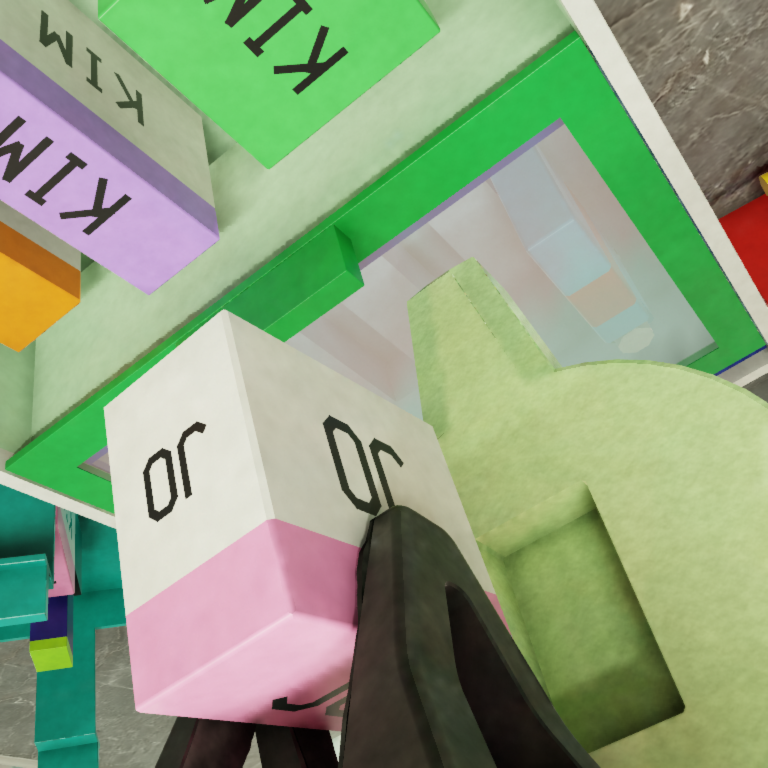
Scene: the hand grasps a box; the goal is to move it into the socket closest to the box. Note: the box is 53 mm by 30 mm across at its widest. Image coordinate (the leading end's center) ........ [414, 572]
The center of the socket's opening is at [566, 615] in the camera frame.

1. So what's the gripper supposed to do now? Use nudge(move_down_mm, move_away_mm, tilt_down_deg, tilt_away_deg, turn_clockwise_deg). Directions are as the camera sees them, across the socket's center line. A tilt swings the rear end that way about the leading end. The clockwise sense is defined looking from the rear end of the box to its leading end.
nudge(-6.6, -13.6, -5, 2, 1)
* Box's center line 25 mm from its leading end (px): [333, 544]
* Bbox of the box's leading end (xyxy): [326, 424, 526, 738]
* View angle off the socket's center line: 28 degrees
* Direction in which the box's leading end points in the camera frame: [0.59, 0.35, 0.73]
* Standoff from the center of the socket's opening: 36.6 mm
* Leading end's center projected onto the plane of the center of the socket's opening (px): [504, 617]
